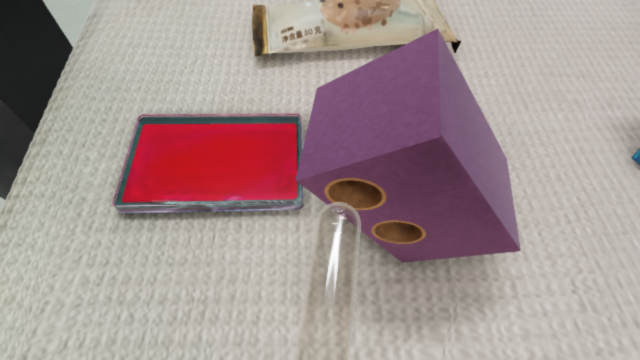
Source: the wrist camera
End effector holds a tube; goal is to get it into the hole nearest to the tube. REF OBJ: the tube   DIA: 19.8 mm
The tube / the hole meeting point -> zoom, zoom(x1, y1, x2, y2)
zoom(200, 130, 420, 350)
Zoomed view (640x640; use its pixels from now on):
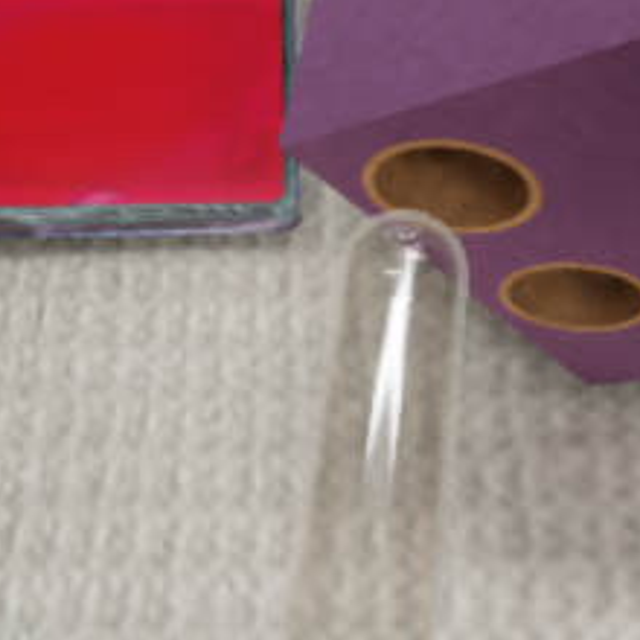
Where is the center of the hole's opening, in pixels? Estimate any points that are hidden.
(450, 189)
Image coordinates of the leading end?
(410, 218)
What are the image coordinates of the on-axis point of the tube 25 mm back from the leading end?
(391, 368)
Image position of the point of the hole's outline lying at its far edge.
(444, 226)
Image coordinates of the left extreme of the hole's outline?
(373, 179)
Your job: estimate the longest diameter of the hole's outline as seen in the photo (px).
158 px
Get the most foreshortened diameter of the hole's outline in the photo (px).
79 px
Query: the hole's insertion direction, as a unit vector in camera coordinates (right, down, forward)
[0.16, -0.83, 0.53]
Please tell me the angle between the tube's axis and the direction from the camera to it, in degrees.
61°
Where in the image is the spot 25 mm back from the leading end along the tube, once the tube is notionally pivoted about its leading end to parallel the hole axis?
(388, 367)
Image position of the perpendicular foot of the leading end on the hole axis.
(447, 219)
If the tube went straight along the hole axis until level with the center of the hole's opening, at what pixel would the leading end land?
(414, 189)
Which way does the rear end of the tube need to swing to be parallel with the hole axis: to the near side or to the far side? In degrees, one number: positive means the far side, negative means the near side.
0
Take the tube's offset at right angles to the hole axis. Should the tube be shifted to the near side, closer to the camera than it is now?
Yes
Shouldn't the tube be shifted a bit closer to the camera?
Yes
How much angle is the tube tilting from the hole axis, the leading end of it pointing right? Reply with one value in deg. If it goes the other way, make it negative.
-1
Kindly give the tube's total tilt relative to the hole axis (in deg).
1°
